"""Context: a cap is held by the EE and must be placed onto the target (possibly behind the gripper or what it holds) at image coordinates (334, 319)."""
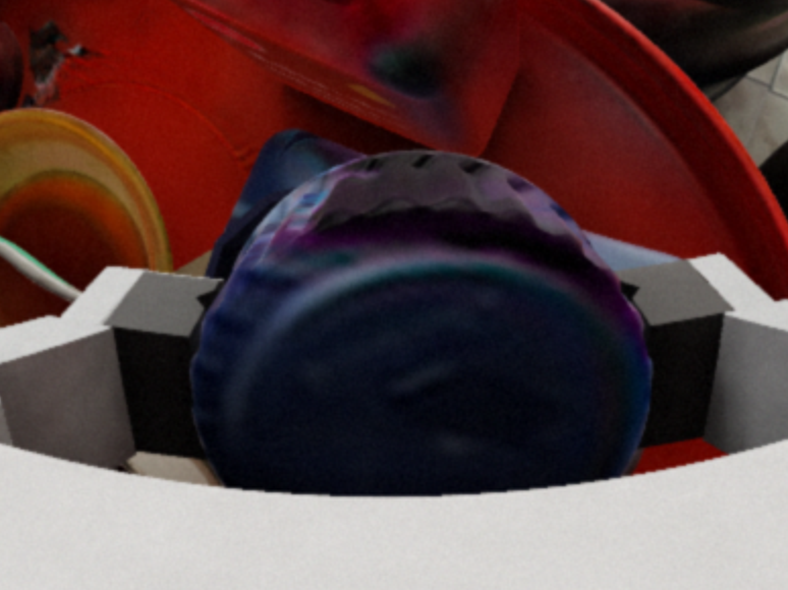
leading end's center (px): [417, 328]
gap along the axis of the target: 8.6 mm
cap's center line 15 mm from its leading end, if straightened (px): [399, 344]
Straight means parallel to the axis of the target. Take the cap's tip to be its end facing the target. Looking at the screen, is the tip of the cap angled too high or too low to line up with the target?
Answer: Too high
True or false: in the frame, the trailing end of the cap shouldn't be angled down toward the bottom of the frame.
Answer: True
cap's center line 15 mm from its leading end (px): [420, 374]
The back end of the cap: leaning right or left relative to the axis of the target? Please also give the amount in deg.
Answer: right, 9°
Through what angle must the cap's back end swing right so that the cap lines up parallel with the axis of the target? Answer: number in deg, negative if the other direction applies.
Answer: -9
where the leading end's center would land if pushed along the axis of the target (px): [425, 320]
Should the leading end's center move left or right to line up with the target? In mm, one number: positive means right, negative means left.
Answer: -12.8
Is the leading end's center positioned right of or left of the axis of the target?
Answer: right
